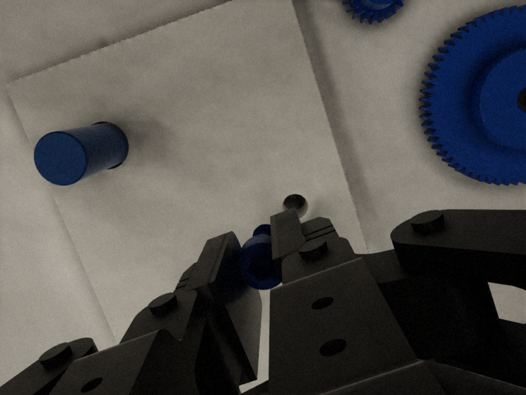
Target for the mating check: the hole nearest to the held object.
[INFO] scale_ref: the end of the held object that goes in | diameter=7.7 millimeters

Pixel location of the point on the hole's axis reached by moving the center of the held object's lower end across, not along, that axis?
(298, 232)
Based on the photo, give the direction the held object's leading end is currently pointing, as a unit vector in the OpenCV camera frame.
[0.04, -0.20, 0.98]
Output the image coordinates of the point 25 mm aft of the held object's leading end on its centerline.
(262, 264)
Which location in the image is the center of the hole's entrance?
(295, 206)
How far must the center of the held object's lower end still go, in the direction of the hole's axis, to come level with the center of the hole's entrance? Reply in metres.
Unclear when looking along the axis: probably 0.031 to 0.049 m. A look from the side would settle it.
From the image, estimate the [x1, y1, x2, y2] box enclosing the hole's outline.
[282, 194, 307, 218]
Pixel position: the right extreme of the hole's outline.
(307, 206)
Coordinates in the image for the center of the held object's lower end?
(265, 236)
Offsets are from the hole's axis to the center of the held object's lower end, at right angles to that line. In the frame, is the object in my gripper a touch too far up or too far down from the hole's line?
down
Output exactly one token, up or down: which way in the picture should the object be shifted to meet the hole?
up
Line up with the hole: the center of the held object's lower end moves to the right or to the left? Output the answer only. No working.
Right
